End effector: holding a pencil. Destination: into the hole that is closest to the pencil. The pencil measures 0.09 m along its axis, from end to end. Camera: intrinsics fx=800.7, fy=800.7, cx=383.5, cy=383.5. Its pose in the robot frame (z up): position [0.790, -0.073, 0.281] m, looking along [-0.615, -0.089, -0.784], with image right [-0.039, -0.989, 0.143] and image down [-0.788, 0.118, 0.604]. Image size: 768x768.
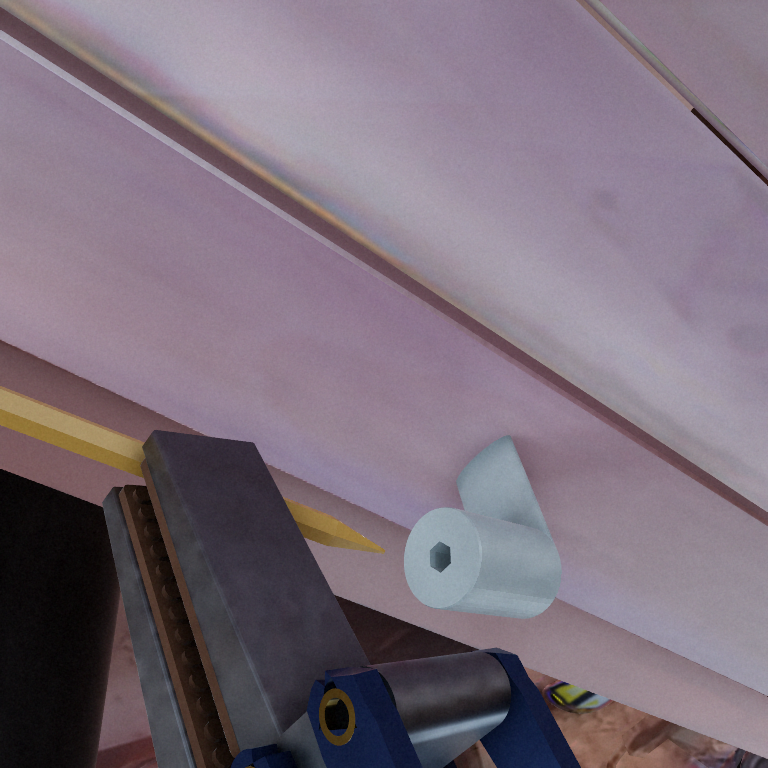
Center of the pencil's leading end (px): [383, 551]
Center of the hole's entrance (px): [440, 556]
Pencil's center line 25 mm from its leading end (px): [283, 513]
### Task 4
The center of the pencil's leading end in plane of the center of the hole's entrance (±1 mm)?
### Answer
No
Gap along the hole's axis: 22.7 mm
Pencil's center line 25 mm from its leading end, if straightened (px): [292, 535]
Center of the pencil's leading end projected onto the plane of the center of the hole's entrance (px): [452, 563]
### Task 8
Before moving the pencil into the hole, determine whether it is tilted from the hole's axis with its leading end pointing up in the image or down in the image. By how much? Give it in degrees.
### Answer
Down, 9°
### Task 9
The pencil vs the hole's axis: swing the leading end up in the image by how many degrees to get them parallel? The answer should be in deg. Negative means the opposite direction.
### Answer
9
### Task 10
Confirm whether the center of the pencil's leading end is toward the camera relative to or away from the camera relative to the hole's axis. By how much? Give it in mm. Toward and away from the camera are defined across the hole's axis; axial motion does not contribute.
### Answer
Toward, 3.9 mm
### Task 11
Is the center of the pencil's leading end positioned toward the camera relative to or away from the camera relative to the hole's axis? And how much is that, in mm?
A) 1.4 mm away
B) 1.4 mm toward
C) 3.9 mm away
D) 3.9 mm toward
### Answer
D
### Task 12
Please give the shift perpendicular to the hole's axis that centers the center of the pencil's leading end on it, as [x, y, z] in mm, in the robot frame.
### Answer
[-1.0, 2.2, -3.3]
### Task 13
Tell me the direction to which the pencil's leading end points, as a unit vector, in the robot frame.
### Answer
[-0.63, -0.78, -0.01]
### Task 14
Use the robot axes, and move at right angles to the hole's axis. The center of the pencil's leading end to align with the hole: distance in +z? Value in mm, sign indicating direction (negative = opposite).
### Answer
-3.3
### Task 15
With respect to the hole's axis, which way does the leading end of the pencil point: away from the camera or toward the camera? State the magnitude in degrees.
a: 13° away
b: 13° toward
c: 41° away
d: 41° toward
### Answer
b
